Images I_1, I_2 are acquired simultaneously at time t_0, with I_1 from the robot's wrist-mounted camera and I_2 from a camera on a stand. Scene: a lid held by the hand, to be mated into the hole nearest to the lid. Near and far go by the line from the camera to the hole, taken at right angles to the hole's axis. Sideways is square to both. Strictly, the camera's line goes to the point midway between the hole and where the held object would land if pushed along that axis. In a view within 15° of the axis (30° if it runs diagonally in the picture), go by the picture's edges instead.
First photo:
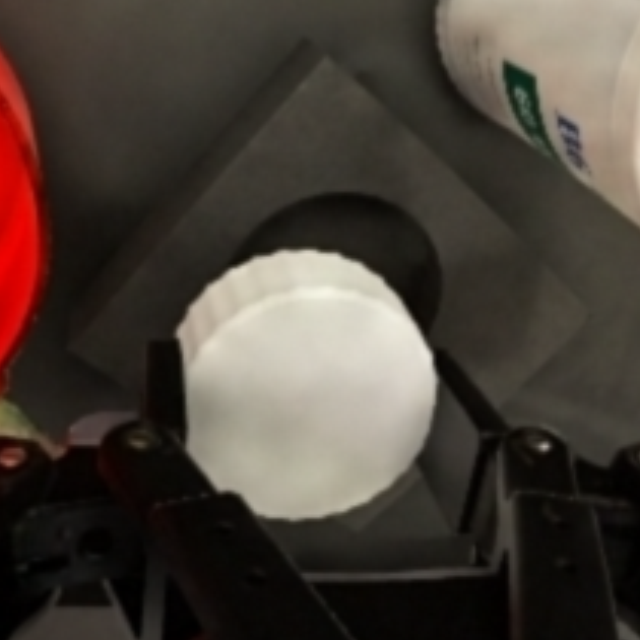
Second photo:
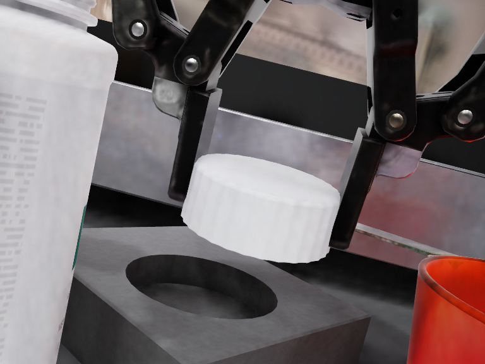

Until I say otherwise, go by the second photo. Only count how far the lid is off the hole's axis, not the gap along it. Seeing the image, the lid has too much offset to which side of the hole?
The right
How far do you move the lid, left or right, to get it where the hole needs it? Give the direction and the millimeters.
13.0 mm left
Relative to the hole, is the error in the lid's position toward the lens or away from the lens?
Away from the lens
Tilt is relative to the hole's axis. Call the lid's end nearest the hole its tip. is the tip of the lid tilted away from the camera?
yes
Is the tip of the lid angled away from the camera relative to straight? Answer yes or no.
yes
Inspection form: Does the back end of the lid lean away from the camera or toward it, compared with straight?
The back end leans 5° toward the camera.
